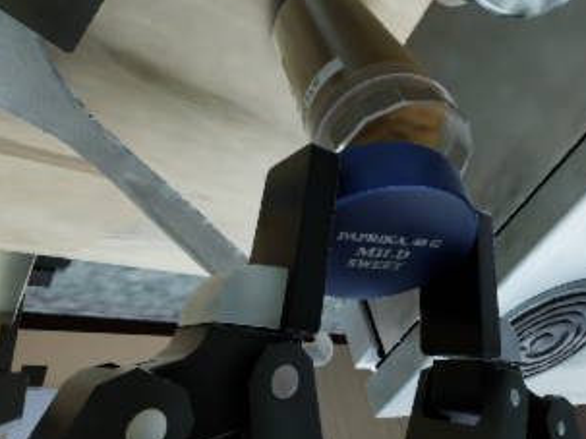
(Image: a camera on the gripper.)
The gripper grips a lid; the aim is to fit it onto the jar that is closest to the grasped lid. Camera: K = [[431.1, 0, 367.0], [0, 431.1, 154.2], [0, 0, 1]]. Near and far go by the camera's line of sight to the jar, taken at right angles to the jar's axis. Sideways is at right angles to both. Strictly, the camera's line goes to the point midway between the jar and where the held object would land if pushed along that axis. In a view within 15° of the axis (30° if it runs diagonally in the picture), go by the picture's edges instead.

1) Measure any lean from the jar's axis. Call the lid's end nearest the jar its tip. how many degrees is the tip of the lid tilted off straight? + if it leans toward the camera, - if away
+3°

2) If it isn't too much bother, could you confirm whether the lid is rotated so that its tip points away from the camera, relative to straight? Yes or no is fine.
No

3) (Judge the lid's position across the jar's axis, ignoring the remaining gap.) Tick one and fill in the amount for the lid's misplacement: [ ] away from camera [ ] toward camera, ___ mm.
Away from camera, 2.1 mm

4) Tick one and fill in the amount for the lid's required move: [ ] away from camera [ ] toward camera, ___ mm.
Toward camera, 2.1 mm

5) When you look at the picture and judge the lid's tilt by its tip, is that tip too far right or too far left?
The tip is too far right.

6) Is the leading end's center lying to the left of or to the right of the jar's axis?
Left

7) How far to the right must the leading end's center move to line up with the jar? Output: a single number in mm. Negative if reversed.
12.4
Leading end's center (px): (374, 209)
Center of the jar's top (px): (403, 166)
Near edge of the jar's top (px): (377, 110)
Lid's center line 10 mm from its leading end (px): (381, 239)
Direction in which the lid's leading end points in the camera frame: [-0.17, -0.68, 0.72]
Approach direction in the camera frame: [-0.30, -0.58, 0.76]
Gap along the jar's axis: 6.9 mm
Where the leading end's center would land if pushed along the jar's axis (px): (366, 192)
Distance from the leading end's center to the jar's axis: 12.6 mm
